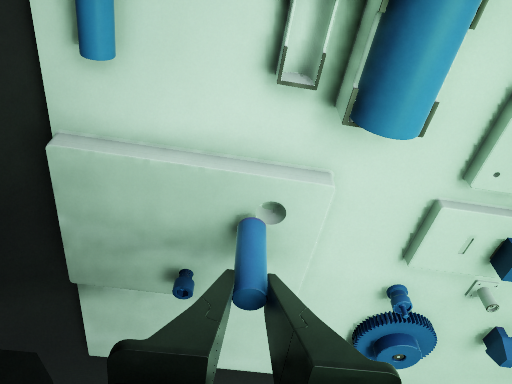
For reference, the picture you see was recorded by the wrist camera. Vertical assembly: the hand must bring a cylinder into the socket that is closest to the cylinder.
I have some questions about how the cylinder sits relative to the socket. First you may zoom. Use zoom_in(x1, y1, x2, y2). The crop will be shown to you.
zoom_in(160, 150, 330, 320)
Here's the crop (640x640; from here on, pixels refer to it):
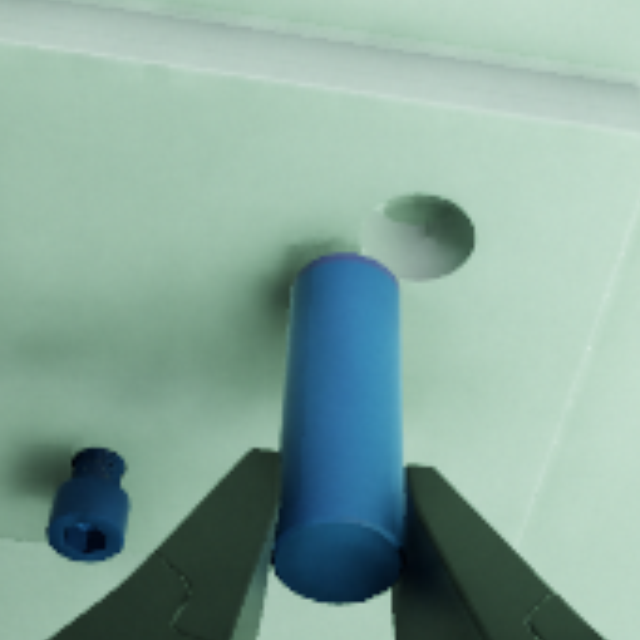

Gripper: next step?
Move the cylinder 10.6 mm right and 4.1 mm toward the camera. Then guide it straight in.
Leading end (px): (345, 293)
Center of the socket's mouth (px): (417, 239)
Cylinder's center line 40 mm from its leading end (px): (339, 504)
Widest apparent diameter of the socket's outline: 114 px
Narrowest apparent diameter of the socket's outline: 87 px
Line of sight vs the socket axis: 40°
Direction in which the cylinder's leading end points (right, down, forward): [0.01, -0.58, 0.82]
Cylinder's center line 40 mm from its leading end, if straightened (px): (338, 509)
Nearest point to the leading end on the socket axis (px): (418, 272)
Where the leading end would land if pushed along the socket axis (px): (346, 260)
